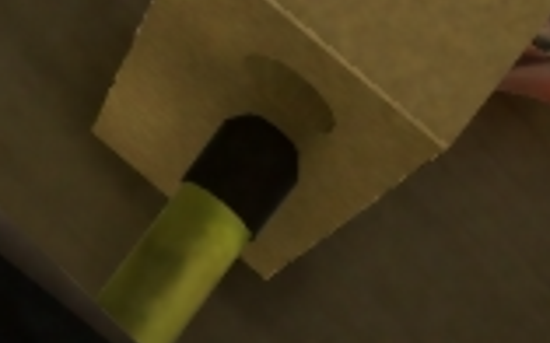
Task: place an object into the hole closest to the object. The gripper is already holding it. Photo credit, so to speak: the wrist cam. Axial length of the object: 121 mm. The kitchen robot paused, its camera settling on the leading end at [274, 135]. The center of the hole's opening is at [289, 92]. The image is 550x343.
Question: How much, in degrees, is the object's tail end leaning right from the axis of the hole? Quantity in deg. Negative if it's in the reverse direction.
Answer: 0
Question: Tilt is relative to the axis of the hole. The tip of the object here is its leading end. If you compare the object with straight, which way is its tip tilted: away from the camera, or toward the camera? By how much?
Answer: Toward the camera, 5 degrees
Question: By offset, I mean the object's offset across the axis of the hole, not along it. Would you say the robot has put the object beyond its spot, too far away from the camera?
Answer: Yes
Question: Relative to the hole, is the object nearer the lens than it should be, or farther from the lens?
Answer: Farther
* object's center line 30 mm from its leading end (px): [136, 298]
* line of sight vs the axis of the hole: 66 deg
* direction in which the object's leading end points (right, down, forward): [0.63, -0.73, 0.26]
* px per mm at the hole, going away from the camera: 3.0
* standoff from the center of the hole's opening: 3.3 mm
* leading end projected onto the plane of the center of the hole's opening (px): [288, 118]
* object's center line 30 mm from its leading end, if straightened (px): [139, 295]
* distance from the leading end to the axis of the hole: 7.6 mm
